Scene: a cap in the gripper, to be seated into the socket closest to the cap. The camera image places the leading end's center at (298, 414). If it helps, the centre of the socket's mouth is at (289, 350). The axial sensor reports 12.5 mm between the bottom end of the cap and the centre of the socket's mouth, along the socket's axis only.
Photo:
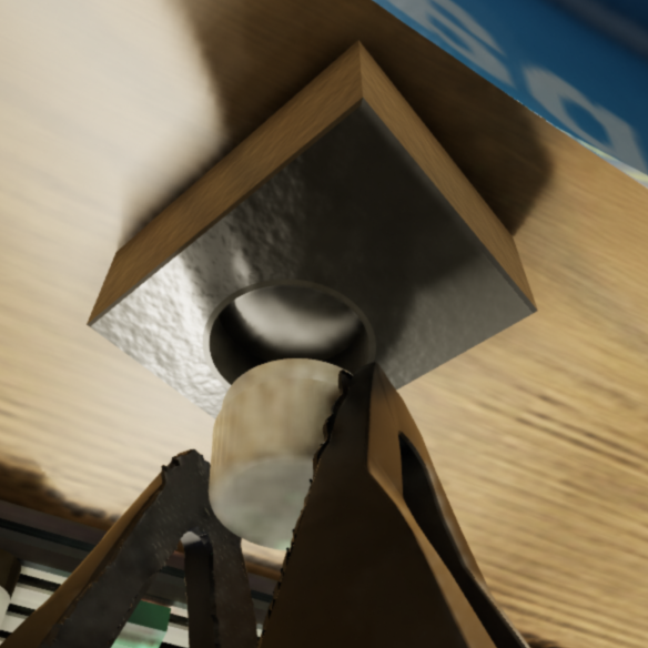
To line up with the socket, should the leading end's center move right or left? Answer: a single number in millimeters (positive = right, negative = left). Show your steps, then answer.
Leading end at (298, 414), socket at (289, 350)
Gap along the axis ≈ 12.5 mm
Pushed straight in, it lands at (301, 369)
Its miss has a component of 13.1 px right
Scale that way ≈ 5.02 px/mm
Offset = 13.1 / 5.02 = 2.6 mm
So: -2.6

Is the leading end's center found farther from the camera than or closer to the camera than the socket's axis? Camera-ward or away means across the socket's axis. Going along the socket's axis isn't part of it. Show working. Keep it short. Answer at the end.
Leading end at (298, 414), socket at (289, 350)
Gap along the axis ≈ 12.5 mm
Pushed straight in, it lands at (301, 369)
Its miss has a component of 18.4 px farther from the camera
Scale that way ≈ 3.73 px/mm
Offset = 18.4 / 3.73 = 4.9 mm
So: Farther
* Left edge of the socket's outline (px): (209, 345)
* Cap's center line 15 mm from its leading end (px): (296, 477)
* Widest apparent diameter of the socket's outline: 160 px
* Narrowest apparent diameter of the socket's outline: 120 px
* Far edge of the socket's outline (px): (286, 405)
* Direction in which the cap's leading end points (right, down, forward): [0.03, -0.68, 0.73]
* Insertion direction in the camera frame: [0.03, -0.68, 0.73]
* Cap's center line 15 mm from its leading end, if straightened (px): (295, 476)
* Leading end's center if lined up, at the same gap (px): (285, 394)
